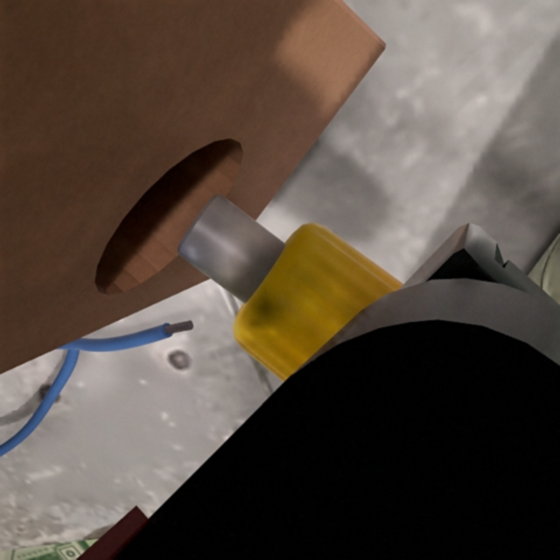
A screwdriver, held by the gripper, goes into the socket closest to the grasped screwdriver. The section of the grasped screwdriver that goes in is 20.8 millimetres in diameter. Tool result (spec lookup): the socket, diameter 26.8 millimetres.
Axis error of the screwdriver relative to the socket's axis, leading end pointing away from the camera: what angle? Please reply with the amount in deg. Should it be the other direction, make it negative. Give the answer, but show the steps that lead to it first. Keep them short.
If it were straight, the screwdriver would be seen about 73° from end-on
It's seen about 85° from end-on
Its tail end leans 85 - 73 = 12° away from the camera, so its leading end points towards the camera
So: -12

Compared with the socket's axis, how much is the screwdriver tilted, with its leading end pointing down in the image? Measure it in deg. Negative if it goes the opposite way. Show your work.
Leading end at (195, 221)
20 mm back along its center line: (310, 307)
If it were straight, that would be at (303, 319)
The difference has a component of 14.1 px up in the image
At about 7.31 px/mm, that's 14.1 / 7.31 = 1.9 mm
Its tail end leans asin(1.9 / 20) = 5° that way, so its leading end points down in the image
So: 5

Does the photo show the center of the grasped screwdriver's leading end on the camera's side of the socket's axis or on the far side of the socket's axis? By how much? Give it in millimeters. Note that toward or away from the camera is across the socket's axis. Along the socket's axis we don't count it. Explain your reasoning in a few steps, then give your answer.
Leading end at (195, 221), socket at (173, 220)
Gap along the axis ≈ 1.5 mm
Pushed straight in, it lands at (187, 214)
Its miss has a component of 6.5 px away from the camera
Scale that way ≈ 2.33 px/mm
Offset = 6.5 / 2.33 = 2.8 mm
So: 2.8 mm to the far side

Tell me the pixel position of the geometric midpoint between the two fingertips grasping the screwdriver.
(545, 439)

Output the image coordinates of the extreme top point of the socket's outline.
(241, 145)

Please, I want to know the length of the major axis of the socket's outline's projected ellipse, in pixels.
203

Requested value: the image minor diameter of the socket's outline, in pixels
67

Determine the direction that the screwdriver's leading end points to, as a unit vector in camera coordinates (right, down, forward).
[-0.80, -0.60, -0.08]

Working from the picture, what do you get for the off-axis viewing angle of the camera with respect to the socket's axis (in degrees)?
72
